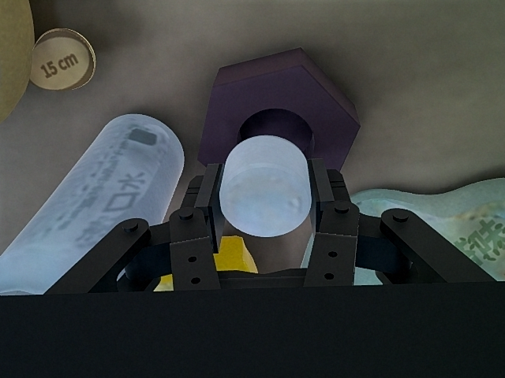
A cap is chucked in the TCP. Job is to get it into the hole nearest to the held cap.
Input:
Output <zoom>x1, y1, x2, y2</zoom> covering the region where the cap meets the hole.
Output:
<zoom>200, 60, 380, 240</zoom>
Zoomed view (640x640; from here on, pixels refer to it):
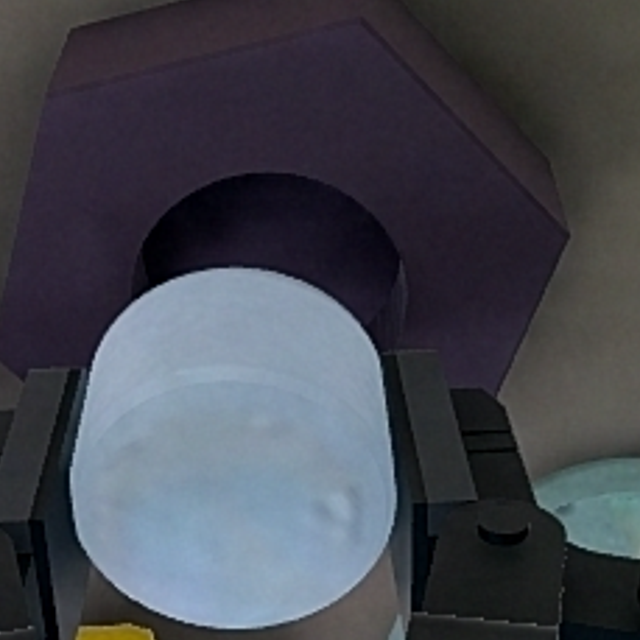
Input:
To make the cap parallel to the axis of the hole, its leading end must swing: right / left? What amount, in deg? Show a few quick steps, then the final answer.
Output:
Leading end at (237, 394)
20 mm back along its center line: (232, 487)
If it were straight, that would be at (229, 488)
The difference has a component of 3.1 px right
At about 8.6 px/mm, that's 3.1 / 8.6 = 0.4 mm
Its tail end leans asin(0.4 / 20) = 1° that way, so its leading end points left
So: Right, 1 deg
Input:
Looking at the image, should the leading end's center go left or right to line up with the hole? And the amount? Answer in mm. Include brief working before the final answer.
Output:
Leading end at (237, 394), hole at (268, 299)
Gap along the axis ≈ 24.3 mm
Pushed straight in, it lands at (245, 299)
Its miss has a component of 22.8 px left
Scale that way ≈ 7.14 px/mm
Offset = 22.8 / 7.14 = 3.2 mm
So: Right, 3.2 mm
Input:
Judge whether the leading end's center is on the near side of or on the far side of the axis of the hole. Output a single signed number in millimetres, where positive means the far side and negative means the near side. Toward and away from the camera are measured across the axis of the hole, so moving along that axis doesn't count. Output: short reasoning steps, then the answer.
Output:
Leading end at (237, 394), hole at (268, 299)
Gap along the axis ≈ 24.3 mm
Pushed straight in, it lands at (245, 299)
Its miss has a component of 1.1 px to the far side
Scale that way ≈ 6.24 px/mm
Offset = 1.1 / 6.24 = 0.2 mm
So: 0.2
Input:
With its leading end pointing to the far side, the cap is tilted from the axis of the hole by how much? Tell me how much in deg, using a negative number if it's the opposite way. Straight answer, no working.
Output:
0
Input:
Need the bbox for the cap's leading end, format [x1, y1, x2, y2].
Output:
[91, 262, 385, 511]
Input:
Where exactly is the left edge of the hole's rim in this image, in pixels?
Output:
(130, 290)
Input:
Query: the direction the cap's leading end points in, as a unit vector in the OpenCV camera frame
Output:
[0.06, -0.58, 0.81]
